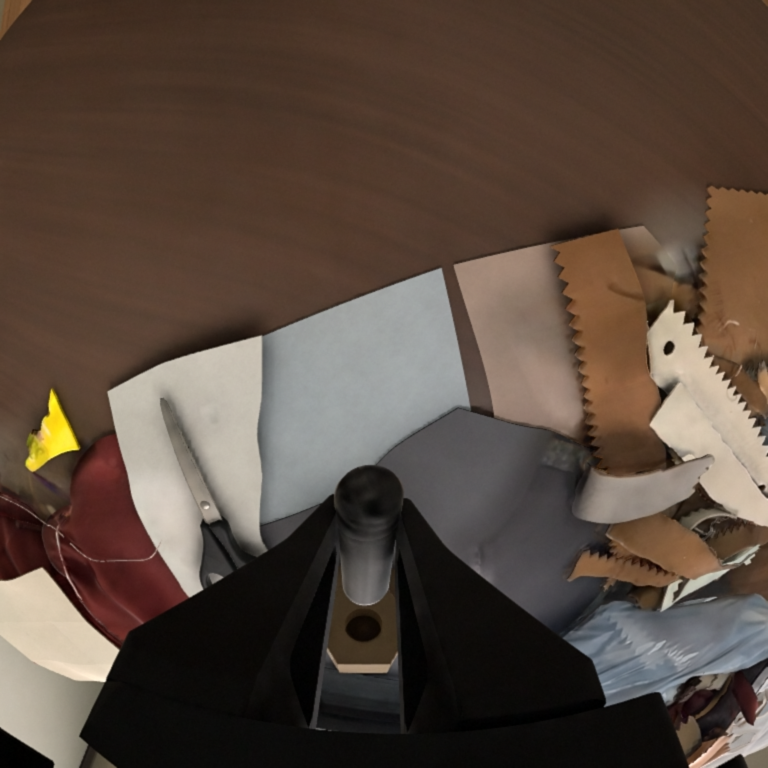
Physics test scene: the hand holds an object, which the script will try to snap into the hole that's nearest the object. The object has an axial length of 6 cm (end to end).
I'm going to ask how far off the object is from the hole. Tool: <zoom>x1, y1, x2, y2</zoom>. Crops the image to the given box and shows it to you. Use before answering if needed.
<zoom>230, 470, 460, 700</zoom>
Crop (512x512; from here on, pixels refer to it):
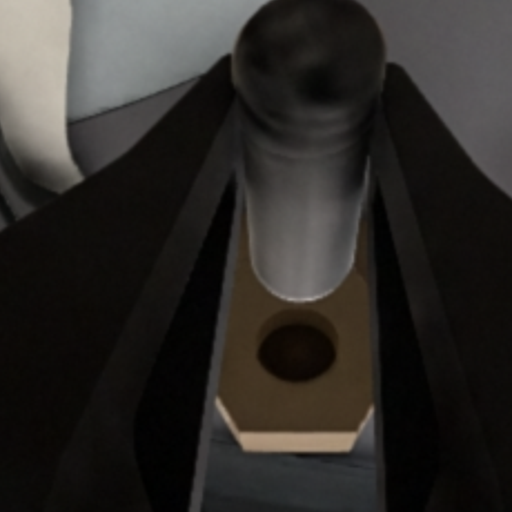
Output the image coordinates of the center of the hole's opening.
[297, 344]
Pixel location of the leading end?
[300, 265]
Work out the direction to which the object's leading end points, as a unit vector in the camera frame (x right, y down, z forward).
[-0.05, 0.81, 0.58]
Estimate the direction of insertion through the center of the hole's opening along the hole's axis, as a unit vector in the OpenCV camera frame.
[-0.06, 0.78, 0.63]
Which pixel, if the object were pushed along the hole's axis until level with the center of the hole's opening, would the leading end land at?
[295, 363]
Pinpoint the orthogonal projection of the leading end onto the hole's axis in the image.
[303, 239]
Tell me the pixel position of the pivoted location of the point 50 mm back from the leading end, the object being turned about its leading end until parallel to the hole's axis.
[309, 110]
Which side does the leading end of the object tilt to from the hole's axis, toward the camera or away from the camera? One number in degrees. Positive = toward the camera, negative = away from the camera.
4
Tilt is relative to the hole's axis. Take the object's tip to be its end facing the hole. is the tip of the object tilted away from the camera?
no
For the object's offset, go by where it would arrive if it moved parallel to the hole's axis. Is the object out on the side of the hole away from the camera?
No
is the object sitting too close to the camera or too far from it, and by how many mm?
too close to the camera, 5 mm
